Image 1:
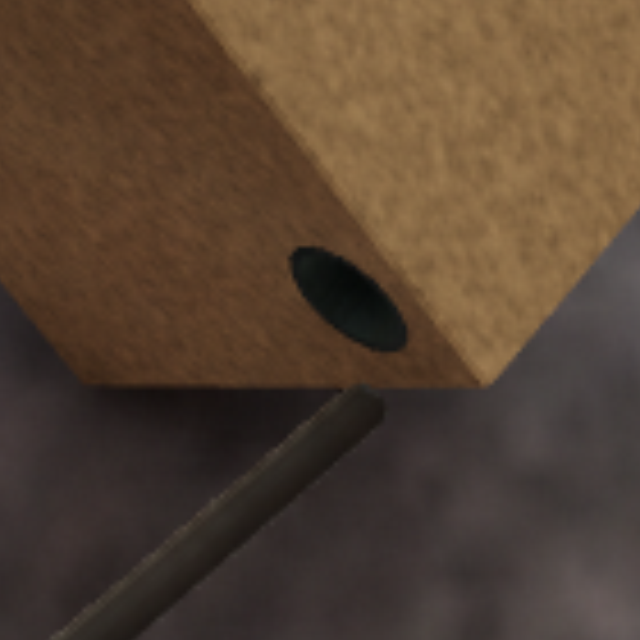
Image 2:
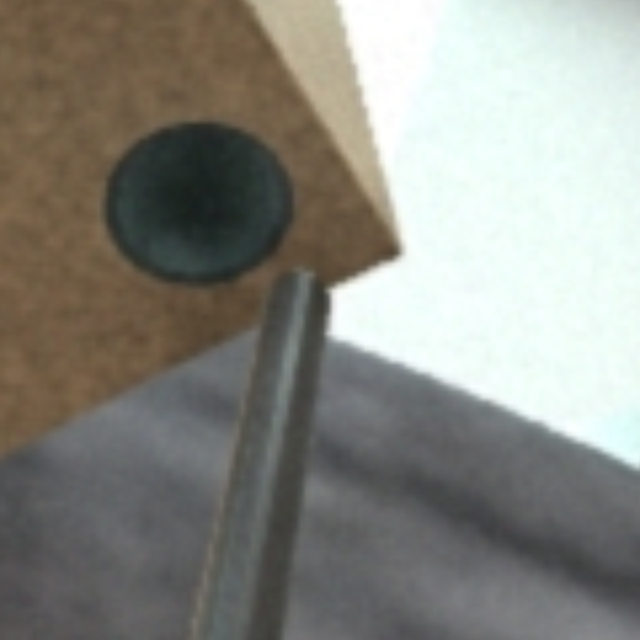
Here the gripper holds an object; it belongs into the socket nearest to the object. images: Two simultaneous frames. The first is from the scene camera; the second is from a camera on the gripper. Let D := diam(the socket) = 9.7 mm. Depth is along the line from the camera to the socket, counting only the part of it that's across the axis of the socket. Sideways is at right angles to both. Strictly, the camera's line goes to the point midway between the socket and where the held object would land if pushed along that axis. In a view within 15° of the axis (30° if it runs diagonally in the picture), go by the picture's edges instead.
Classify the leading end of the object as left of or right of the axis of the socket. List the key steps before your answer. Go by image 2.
Leading end at (299, 291), socket at (198, 206)
Gap along the axis ≈ 5.3 mm
Pushed straight in, it lands at (293, 247)
Its miss has a component of 88.6 px right
Scale that way ≈ 16.35 px/mm
Offset = 88.6 / 16.35 = 5.4 mm
=> right
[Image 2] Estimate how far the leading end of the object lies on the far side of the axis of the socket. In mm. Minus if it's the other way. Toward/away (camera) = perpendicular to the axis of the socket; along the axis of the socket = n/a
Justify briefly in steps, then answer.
Image 2: leading end at (299, 291), socket at (198, 206)
Image 1: leading end at (374, 397), socket at (348, 299)
Let g be the gap along the axis, d the offset away from image 2's camera, and s the offset to the right in image 2
s ≈ 5.4 mm
In image 2 it looks 5.6 mm out along the axis: 0.48 g + 0.88 d - 0.04 s = 5.6
In image 1 it looks 4.5 mm out along the axis: 0.9 g + 0.32 d - 0.28 s = 4.5
Solving: g = 5.4 mm, d = 3.7 mm
=> 3.7
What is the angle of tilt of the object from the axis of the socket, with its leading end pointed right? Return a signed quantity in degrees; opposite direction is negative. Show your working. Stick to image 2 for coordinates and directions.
Leading end at (299, 291)
30 mm back along its center line: (241, 617)
If it were straight, that would be at (349, 621)
The difference has a component of 107.4 px left
At about 21.05 px/mm, that's 107.4 / 21.05 = 5.1 mm
Its tail end leans asin(5.1 / 30) = 10° that way, so its leading end points right
=> 10
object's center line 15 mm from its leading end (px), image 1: (235, 518)
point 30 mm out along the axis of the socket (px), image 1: (115, 569)
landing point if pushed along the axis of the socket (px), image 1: (414, 351)
